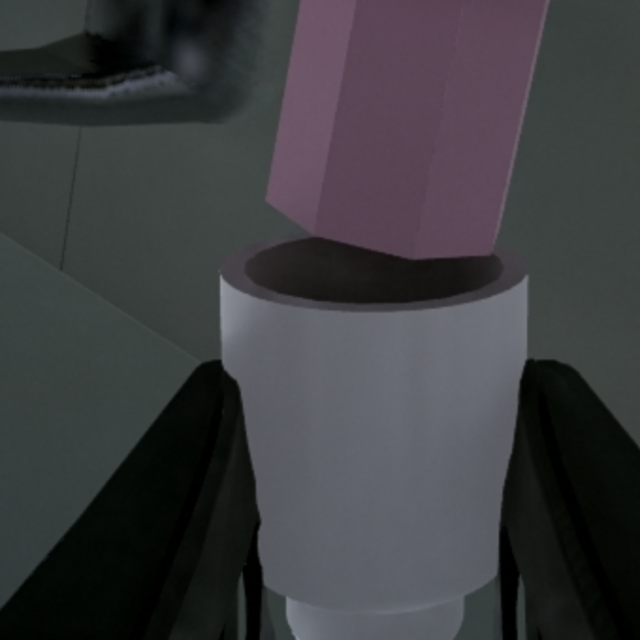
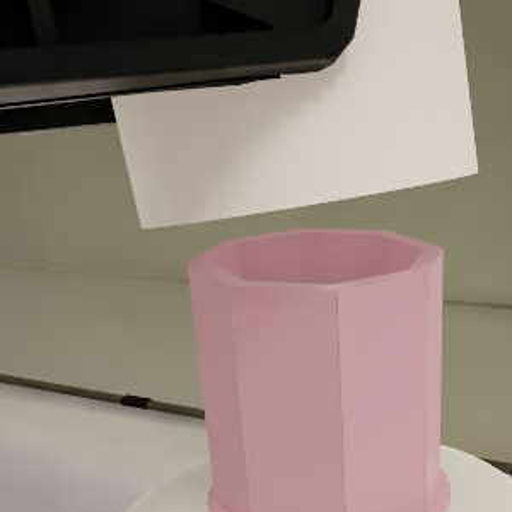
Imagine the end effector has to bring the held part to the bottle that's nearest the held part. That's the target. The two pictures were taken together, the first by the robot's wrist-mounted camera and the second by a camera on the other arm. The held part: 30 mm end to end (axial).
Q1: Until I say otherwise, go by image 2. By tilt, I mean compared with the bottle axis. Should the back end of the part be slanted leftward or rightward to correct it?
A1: It should be slanted rightward.
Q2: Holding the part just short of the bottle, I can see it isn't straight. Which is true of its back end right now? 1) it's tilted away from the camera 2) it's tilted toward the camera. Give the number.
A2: 1
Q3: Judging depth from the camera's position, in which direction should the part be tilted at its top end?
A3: Toward the camera's position
